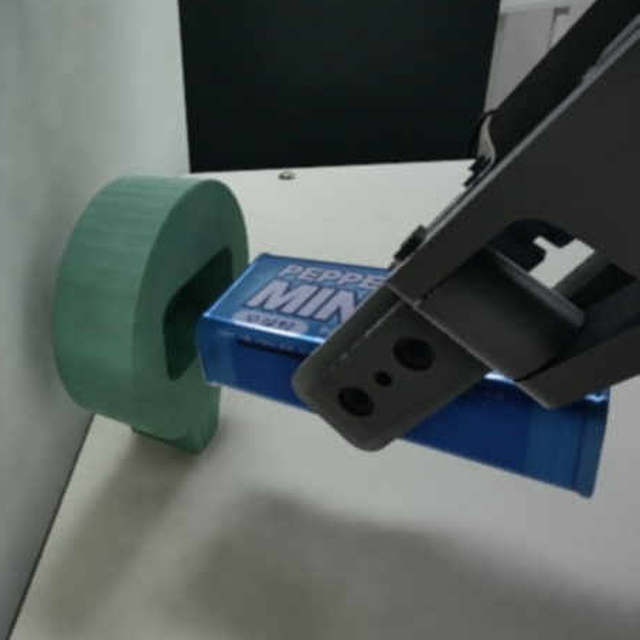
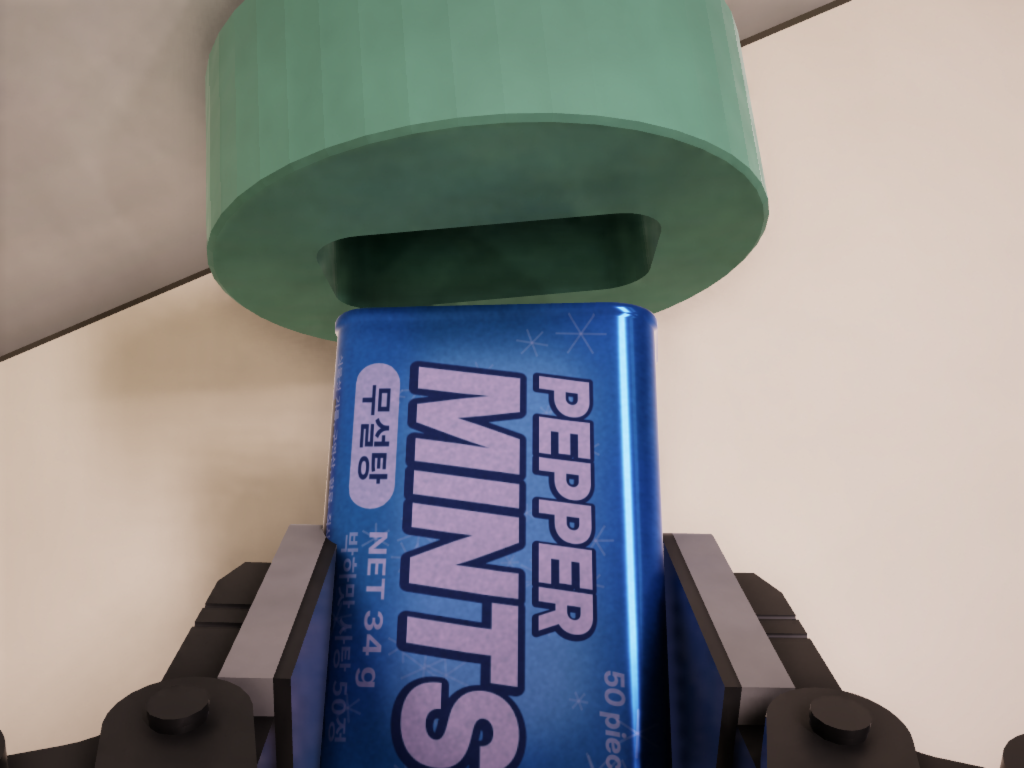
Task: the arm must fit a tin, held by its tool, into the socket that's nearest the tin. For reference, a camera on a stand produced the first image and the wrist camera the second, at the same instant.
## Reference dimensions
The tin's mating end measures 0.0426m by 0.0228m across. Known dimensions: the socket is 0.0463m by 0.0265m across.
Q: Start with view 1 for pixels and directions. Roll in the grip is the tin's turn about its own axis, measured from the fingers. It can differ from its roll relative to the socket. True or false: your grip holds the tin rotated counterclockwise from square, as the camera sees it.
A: True
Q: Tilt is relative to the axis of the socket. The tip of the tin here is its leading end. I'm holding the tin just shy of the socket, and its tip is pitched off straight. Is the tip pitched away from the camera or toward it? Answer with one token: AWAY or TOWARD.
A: AWAY
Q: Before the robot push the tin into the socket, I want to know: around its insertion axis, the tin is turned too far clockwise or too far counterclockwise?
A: Too far counterclockwise
